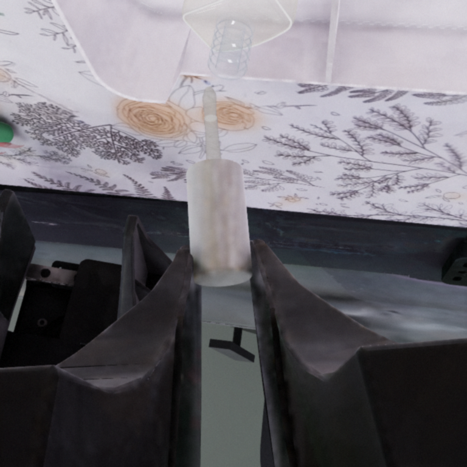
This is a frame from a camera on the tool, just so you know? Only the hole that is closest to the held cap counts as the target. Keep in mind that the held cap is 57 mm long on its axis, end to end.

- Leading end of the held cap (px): (208, 88)
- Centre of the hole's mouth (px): (226, 69)
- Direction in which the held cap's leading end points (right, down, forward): [-0.08, -0.93, 0.35]
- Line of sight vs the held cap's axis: 54.2 deg
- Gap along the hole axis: 4.3 mm
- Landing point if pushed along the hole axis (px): (211, 76)
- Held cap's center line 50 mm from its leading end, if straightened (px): (174, 251)
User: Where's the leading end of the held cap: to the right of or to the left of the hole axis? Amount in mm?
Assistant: Left, 4.0 mm
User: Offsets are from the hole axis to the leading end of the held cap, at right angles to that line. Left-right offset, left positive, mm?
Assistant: 4.0 mm
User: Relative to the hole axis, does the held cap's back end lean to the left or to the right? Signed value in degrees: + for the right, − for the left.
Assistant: 13.4
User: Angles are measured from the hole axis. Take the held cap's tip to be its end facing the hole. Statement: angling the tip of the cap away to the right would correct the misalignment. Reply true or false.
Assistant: true
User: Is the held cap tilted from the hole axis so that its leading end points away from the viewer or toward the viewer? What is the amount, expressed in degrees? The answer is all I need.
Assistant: Away, 3.0 deg
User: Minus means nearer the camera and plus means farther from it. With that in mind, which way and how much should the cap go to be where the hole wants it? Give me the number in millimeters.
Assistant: -4.9 mm
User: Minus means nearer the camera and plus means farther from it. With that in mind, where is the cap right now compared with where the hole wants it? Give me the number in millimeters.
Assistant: +4.9 mm
